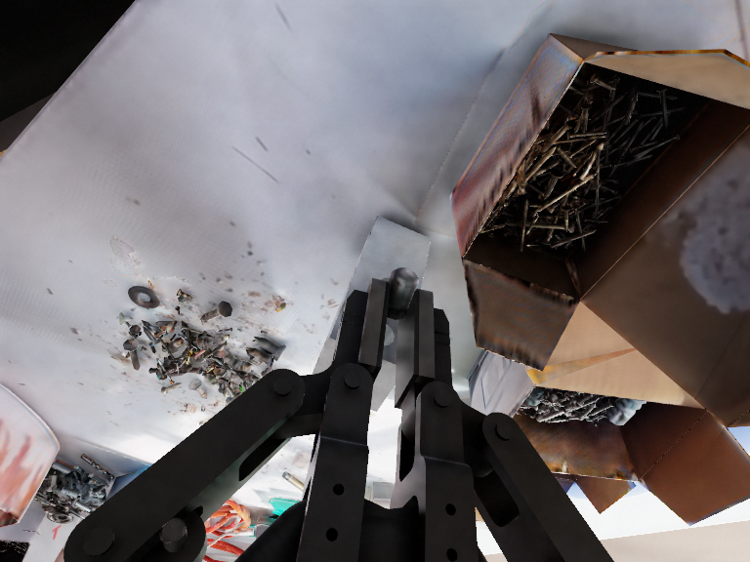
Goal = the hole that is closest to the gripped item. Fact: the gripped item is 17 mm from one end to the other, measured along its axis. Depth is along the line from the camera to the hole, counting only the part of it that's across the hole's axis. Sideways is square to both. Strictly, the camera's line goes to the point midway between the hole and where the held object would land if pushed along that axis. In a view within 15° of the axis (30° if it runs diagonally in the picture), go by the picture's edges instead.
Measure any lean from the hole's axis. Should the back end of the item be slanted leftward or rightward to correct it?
It should be slanted rightward.

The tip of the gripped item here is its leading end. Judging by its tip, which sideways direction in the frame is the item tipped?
Right

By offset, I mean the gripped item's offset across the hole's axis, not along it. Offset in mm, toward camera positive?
2.8 mm

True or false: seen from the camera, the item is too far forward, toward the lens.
True

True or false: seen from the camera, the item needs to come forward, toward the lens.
False
